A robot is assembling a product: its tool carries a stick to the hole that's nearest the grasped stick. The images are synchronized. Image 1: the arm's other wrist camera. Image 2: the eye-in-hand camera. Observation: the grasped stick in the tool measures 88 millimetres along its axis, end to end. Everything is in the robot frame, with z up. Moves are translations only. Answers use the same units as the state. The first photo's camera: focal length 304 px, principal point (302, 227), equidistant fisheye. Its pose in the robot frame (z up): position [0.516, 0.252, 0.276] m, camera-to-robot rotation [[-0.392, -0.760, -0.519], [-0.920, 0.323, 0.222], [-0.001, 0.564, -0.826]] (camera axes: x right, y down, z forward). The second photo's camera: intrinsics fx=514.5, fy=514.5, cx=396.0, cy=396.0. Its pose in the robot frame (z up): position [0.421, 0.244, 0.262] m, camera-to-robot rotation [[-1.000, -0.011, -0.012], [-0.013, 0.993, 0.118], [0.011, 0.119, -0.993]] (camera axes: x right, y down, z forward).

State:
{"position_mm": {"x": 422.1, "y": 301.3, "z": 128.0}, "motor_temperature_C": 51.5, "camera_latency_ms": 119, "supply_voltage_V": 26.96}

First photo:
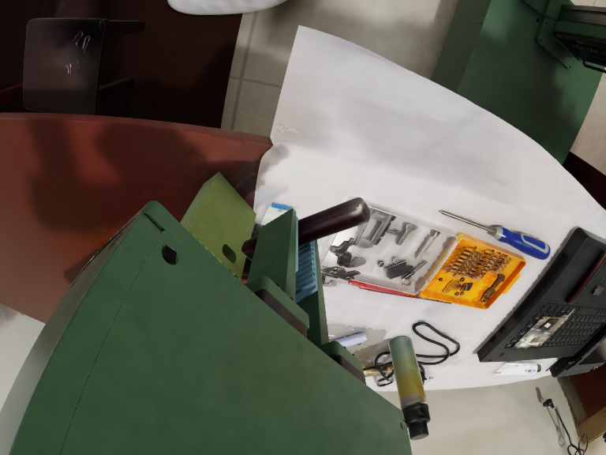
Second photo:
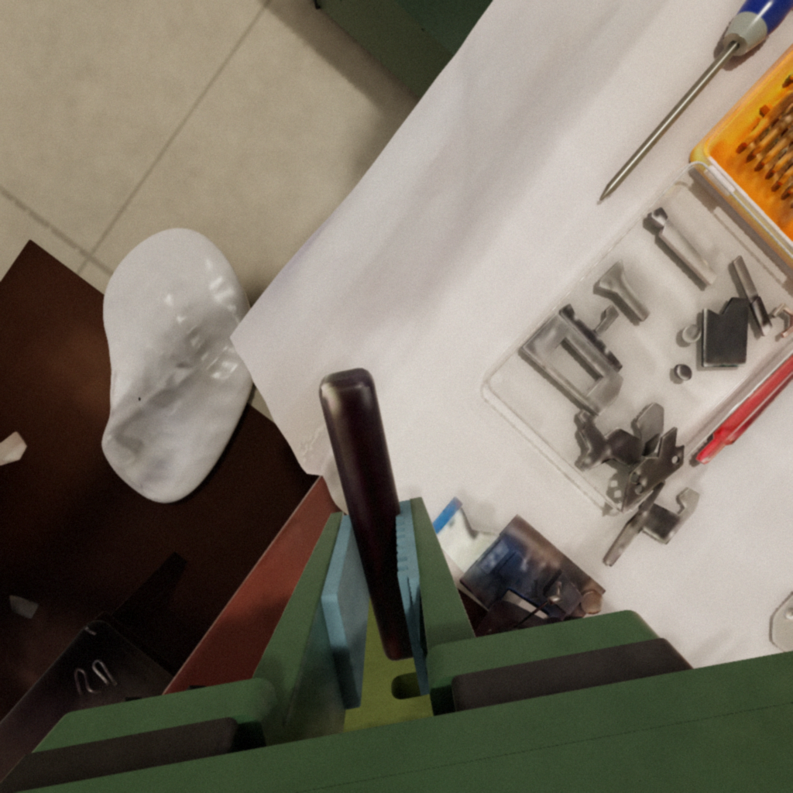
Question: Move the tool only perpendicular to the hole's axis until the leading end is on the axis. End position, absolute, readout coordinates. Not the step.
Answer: {"x": 423.0, "y": 301.5, "z": 119.2}

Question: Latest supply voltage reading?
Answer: 26.96 V
